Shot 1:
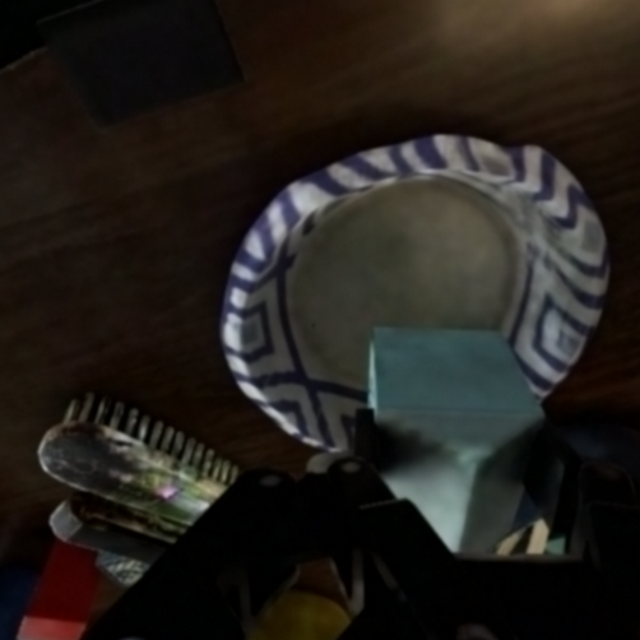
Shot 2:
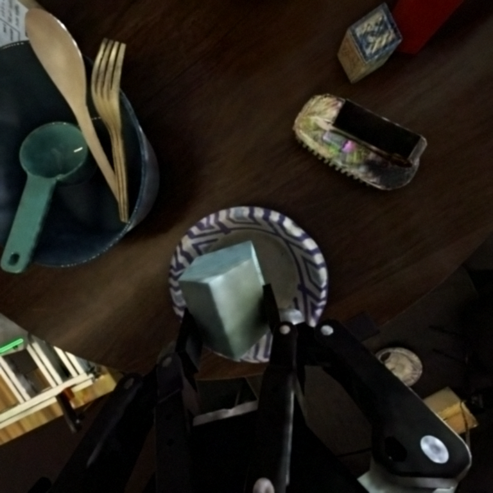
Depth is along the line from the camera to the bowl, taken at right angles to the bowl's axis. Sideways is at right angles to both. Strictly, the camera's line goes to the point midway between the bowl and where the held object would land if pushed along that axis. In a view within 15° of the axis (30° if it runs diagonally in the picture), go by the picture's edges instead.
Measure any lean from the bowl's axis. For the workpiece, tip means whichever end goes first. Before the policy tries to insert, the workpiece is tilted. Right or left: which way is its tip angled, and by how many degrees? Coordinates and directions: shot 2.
Left, 8 degrees

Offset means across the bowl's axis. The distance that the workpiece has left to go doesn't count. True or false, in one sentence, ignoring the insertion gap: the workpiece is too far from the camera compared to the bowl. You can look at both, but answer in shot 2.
False, it is not too far from the camera.

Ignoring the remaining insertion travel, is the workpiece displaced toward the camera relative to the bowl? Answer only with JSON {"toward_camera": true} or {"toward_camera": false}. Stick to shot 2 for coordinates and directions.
{"toward_camera": true}

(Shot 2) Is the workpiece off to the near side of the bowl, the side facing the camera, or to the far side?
near

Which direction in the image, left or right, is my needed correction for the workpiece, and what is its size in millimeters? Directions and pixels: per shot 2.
Right, 16 mm

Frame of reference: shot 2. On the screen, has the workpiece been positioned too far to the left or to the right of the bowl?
It has been positioned too far to the left.
